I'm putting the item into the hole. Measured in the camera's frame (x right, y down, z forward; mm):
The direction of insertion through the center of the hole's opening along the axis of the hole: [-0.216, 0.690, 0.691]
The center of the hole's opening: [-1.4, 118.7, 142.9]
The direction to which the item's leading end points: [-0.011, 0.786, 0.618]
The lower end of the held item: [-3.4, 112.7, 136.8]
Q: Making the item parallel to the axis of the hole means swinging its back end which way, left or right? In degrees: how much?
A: 12° right
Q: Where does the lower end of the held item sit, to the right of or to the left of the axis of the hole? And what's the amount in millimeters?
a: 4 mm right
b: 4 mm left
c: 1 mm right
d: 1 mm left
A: b
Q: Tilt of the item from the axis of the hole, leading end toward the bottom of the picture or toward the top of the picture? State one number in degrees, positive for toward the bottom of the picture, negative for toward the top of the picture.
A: 7
